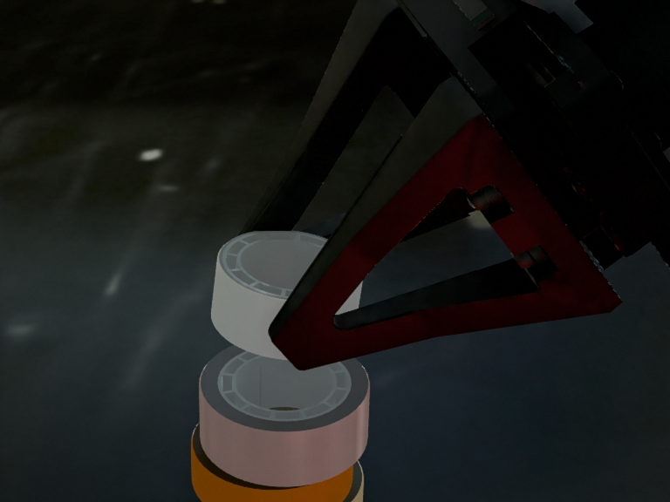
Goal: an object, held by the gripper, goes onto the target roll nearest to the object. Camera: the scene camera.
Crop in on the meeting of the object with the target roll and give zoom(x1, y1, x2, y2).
zoom(140, 210, 420, 490)
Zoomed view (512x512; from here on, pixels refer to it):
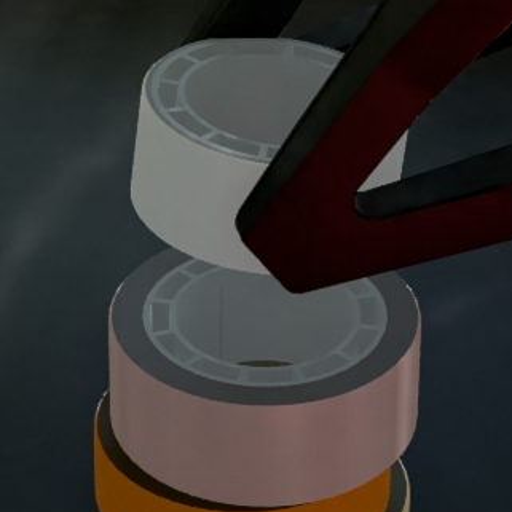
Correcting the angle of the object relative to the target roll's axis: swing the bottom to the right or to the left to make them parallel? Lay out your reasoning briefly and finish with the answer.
Bottom at [262, 204]
10 mm back along its center line: [270, 142]
If it were straight, that would be at [262, 144]
The difference has a component of 7.8 px to the right
At about 7.27 px/mm, that's 7.8 / 7.27 = 1.1 mm
Its top leans asin(1.1 / 10) = 6° that way, so its bottom points to the left
=> right
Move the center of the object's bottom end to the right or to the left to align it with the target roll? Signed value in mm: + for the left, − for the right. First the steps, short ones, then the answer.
Bottom at [262, 204], target roll at [265, 313]
Gap along the axis ≈ 16.3 mm
Pushed straight on, it lands at [261, 301]
Its miss has a component of 4.2 px to the left
Scale that way ≈ 7.08 px/mm
Offset = 4.2 / 7.08 = 0.6 mm
=> -0.6
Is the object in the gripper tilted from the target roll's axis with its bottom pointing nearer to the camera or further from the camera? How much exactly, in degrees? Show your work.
Bottom at [262, 204]
10 mm back along its center line: [270, 142]
If it were straight, that would be at [262, 144]
The difference has a component of 1.5 px further from the camera
At about 3.86 px/mm, that's 1.5 / 3.86 = 0.4 mm
Its top leans asin(0.4 / 10) = 2° that way, so its bottom points nearer to the camera
=> nearer, 2°
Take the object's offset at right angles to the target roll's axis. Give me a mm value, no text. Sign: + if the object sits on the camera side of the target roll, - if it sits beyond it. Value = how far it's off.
-3.1
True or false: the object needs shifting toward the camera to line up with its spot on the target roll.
True
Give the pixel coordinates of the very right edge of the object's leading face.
[393, 218]
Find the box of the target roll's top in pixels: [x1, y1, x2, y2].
[108, 227, 421, 407]
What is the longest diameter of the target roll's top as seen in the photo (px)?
313 px
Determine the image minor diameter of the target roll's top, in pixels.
180 px
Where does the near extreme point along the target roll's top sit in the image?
[264, 408]
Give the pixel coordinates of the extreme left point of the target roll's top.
[107, 312]
